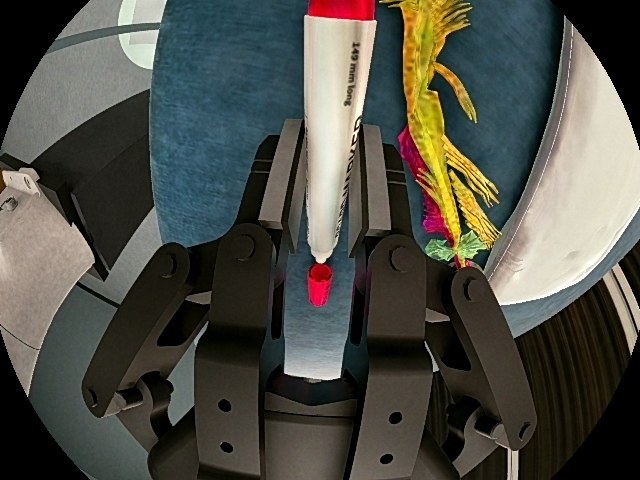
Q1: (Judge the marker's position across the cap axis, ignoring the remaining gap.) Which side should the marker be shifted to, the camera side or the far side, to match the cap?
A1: The far side, 3 mm.
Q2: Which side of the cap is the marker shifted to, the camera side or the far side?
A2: The camera side, 3 mm.
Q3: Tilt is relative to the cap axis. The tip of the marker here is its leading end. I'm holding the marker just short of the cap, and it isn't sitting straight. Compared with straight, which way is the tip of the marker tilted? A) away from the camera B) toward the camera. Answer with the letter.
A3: A
